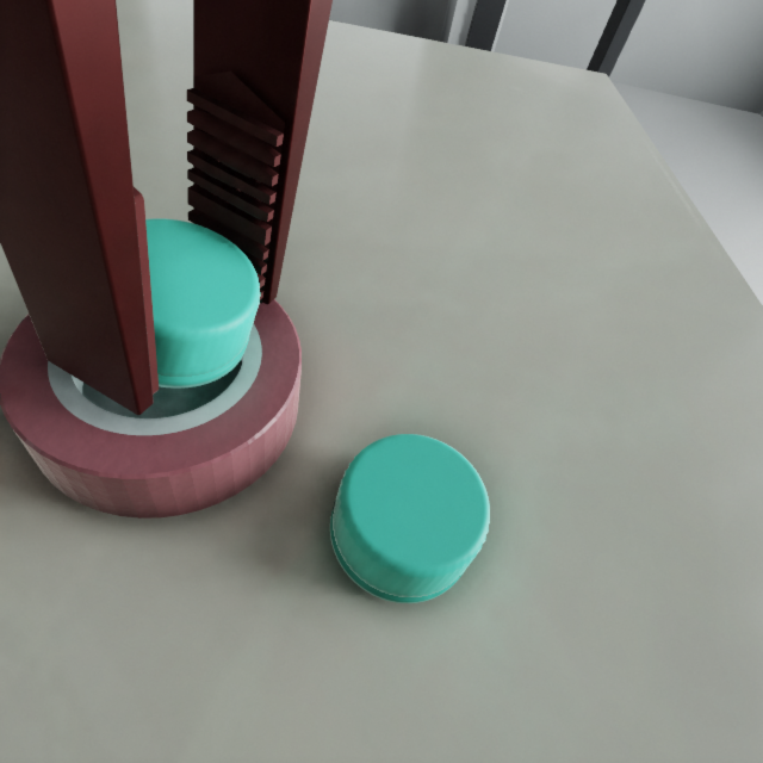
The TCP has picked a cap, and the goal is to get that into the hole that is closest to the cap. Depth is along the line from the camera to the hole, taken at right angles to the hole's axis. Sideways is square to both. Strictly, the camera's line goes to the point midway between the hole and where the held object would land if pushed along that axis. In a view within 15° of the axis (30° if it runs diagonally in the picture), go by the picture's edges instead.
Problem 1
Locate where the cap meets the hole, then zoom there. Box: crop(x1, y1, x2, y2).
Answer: crop(20, 210, 410, 600)
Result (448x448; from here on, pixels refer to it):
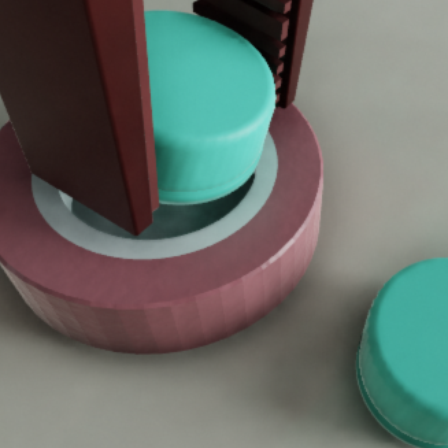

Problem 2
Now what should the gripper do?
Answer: Tilt the cap's rear end 12.1° left and 6.5° away from the camera, pivoting on its bottom. Move the cap 4 mm left and 3 mm towards the camera. Then guide it straight in.

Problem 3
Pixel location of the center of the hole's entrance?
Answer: [161, 162]

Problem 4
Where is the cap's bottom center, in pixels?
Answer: [174, 132]

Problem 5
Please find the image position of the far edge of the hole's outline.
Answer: [148, 99]

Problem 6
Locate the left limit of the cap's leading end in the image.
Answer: [76, 135]

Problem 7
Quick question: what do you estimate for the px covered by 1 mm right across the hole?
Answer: 5.5

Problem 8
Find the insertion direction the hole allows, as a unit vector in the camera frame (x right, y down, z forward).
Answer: [-0.17, 0.61, 0.77]

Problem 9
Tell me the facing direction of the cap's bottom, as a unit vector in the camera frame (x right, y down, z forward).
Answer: [-0.40, 0.55, 0.73]

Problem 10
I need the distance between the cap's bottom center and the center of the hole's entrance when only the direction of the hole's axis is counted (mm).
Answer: 4 mm

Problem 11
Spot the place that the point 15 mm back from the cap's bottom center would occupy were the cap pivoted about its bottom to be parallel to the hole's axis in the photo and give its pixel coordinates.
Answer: [162, 73]

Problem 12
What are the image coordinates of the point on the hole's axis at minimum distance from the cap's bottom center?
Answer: [157, 147]

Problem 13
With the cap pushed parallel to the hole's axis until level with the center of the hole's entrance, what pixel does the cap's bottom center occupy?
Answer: [177, 148]
